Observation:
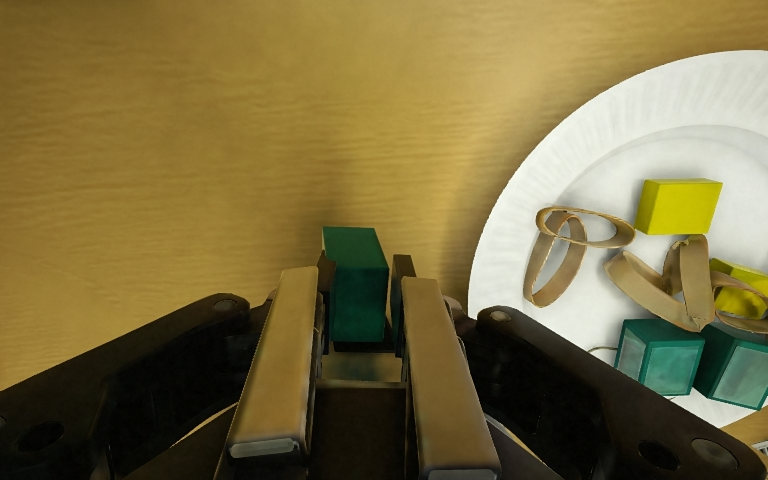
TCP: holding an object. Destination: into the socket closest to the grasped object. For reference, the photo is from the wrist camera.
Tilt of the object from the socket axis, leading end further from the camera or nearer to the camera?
Further

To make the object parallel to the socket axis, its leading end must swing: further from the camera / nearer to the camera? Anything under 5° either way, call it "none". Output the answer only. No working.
Nearer

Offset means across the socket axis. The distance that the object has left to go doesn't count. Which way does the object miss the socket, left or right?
left
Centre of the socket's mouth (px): (361, 326)
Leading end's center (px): (350, 316)
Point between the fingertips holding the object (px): (366, 276)
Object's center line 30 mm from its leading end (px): (350, 255)
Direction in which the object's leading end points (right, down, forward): [-0.04, 0.87, 0.49]
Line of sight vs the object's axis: 49°
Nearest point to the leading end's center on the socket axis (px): (361, 315)
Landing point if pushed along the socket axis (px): (350, 327)
